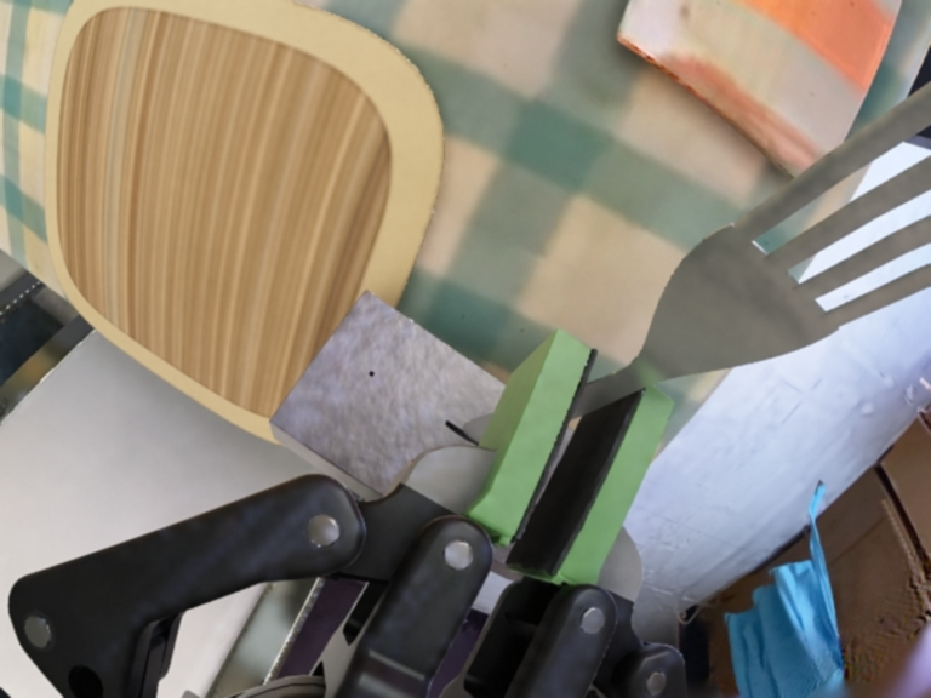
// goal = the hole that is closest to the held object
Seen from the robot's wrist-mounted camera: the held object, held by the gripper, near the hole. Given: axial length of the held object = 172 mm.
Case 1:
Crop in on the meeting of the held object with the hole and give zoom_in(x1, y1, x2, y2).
zoom_in(400, 350, 530, 480)
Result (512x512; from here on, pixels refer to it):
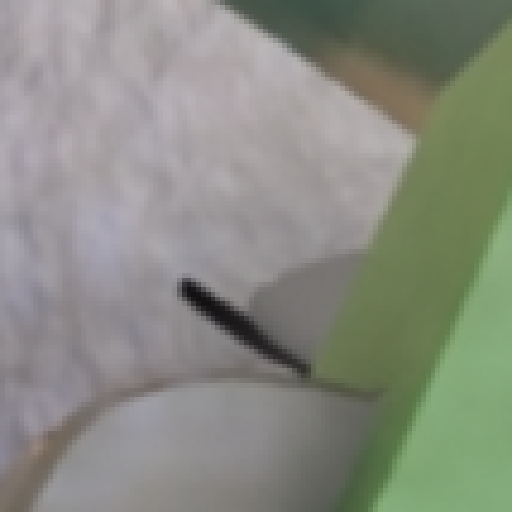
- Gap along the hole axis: 0.0031 m
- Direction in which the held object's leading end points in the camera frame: [-0.26, 0.30, 0.92]
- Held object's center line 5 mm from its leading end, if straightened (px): (312, 344)
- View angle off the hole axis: 22°

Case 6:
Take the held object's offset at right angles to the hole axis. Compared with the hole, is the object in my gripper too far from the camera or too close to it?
It's too far from the camera.
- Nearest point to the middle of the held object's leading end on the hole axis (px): (261, 328)

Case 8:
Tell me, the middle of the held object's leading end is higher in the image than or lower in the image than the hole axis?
Lower

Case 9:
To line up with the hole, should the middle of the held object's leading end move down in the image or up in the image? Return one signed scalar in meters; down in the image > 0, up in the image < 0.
-0.0032
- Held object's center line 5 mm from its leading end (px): (307, 345)
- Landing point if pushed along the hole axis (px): (280, 356)
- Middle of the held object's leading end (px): (292, 352)
